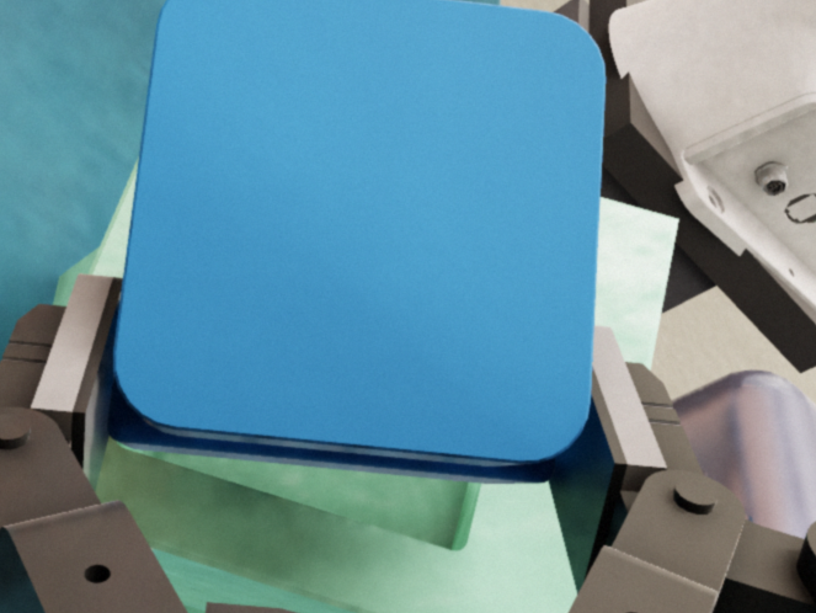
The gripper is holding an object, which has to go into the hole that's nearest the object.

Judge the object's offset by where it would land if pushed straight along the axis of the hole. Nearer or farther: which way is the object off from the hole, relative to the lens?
Farther

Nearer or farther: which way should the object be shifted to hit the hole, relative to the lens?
Nearer

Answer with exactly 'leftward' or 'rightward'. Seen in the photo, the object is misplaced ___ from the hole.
leftward

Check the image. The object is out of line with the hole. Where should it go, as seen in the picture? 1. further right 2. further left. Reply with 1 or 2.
1

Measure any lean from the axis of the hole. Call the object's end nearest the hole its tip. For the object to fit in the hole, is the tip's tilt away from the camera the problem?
Yes

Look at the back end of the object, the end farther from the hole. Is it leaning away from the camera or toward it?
Toward it

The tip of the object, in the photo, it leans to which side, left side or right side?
left

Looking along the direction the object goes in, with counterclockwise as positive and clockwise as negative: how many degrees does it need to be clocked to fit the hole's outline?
-12°

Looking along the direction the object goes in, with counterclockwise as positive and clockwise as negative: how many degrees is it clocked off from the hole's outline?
12°
